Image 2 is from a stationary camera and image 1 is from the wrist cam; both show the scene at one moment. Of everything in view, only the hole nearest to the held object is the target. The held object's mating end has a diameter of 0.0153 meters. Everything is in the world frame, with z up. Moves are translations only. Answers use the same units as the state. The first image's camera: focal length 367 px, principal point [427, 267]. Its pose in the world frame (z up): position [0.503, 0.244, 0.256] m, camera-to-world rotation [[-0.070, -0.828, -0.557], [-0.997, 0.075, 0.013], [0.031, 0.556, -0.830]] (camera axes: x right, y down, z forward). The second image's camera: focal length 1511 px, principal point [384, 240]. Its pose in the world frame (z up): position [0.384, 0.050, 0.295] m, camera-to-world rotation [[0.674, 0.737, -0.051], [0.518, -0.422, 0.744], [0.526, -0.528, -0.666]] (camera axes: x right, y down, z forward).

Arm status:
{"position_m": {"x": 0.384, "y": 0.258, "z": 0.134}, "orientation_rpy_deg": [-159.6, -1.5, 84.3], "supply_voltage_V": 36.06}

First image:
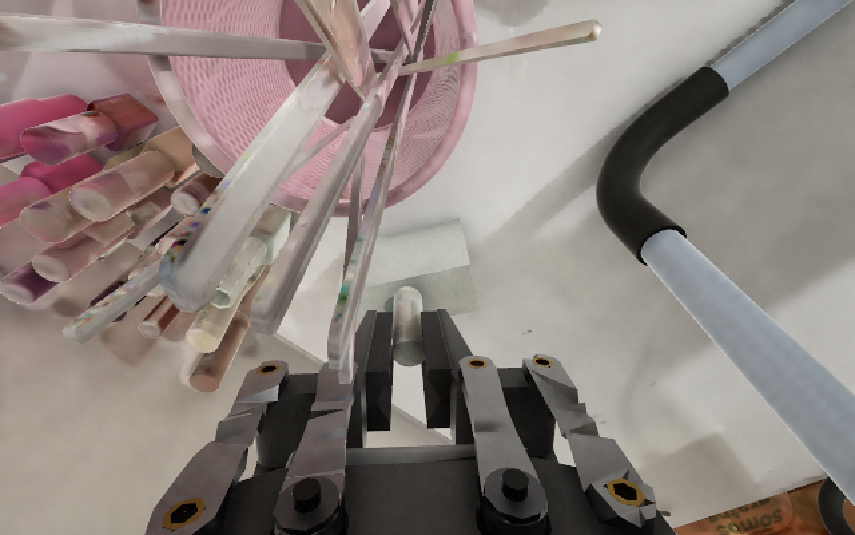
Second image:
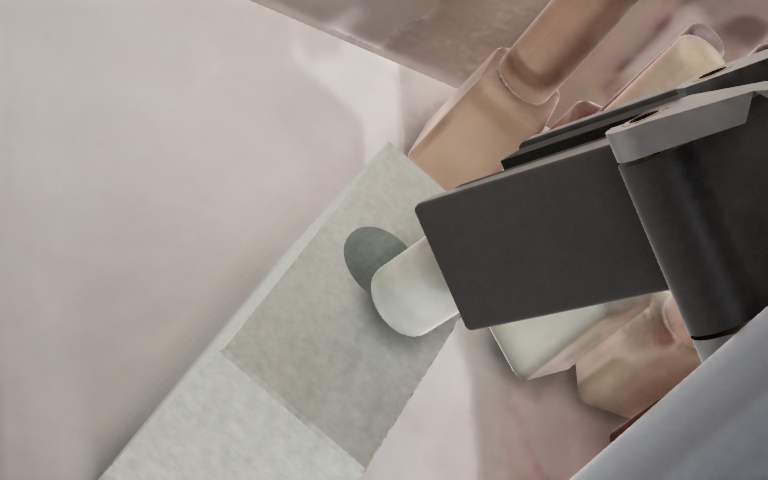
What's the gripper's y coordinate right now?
0.258 m
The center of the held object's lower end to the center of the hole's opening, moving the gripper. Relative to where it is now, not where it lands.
{"x": -0.008, "y": 0.005, "z": -0.001}
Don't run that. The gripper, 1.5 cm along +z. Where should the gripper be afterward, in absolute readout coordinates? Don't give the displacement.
{"x": 0.384, "y": 0.258, "z": 0.149}
